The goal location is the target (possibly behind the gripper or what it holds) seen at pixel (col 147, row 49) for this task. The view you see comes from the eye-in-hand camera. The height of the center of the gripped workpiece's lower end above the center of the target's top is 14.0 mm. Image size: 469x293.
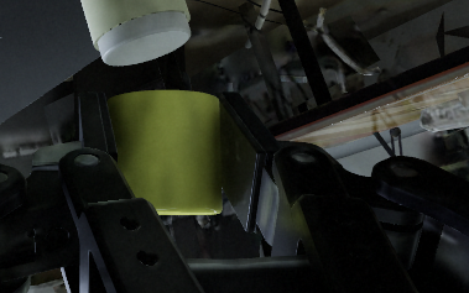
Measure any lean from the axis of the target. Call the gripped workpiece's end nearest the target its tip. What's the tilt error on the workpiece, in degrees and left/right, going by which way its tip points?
16° right
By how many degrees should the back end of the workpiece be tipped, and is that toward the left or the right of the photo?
16°, toward the right.
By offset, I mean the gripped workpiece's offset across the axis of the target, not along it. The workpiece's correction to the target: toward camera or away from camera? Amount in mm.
Toward camera, 4.5 mm.
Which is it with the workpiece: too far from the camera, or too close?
Too far from the camera, 4.5 mm.
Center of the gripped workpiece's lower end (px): [162, 101]
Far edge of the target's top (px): [150, 61]
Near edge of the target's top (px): [143, 36]
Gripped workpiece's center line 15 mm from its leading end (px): [163, 157]
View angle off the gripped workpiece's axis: 78°
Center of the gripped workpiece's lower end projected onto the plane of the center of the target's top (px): [147, 54]
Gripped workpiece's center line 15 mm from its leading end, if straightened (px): [178, 155]
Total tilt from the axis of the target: 16°
